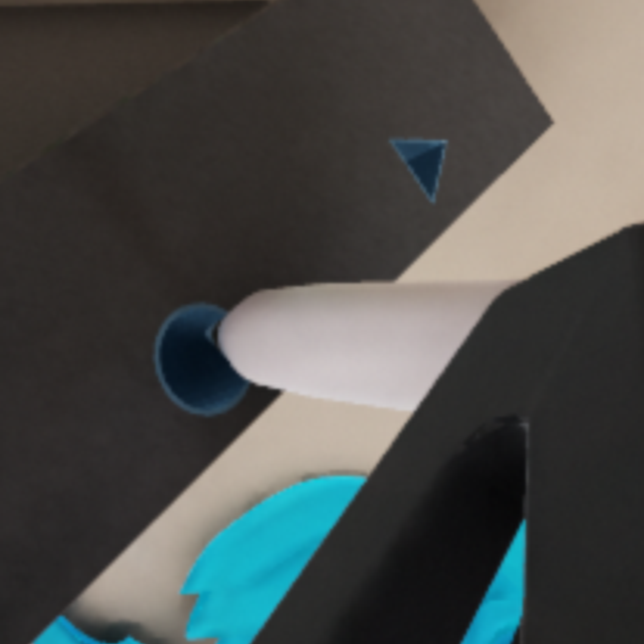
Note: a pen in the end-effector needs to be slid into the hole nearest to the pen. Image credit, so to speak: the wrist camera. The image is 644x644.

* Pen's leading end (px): (210, 333)
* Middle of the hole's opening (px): (205, 358)
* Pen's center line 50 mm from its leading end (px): (434, 346)
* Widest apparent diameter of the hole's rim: 103 px
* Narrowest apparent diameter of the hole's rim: 88 px
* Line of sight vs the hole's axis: 34 degrees
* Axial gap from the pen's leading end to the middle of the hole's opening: 1.8 mm
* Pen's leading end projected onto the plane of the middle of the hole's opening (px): (202, 336)

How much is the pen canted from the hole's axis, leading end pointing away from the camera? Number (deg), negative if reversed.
15

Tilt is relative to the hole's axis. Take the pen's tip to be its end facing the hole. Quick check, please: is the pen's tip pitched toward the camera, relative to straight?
No

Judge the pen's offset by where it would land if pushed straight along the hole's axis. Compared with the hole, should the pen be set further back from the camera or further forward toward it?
Further forward

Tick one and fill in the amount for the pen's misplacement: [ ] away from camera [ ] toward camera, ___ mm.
Away from camera, 0.7 mm
